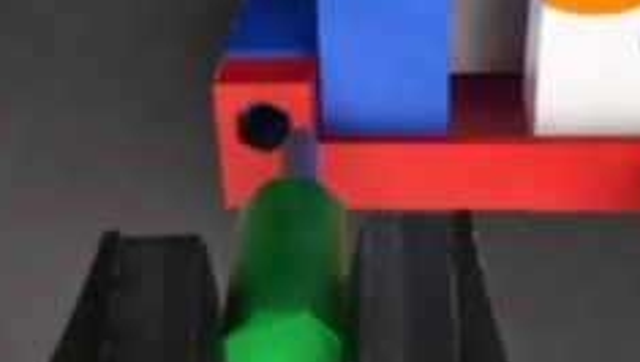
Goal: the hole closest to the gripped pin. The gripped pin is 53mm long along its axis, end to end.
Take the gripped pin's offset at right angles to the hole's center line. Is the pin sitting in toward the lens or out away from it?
in
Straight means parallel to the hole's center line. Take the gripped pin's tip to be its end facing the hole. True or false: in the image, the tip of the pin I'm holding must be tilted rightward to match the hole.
True
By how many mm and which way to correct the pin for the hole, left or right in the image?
6.1 mm left
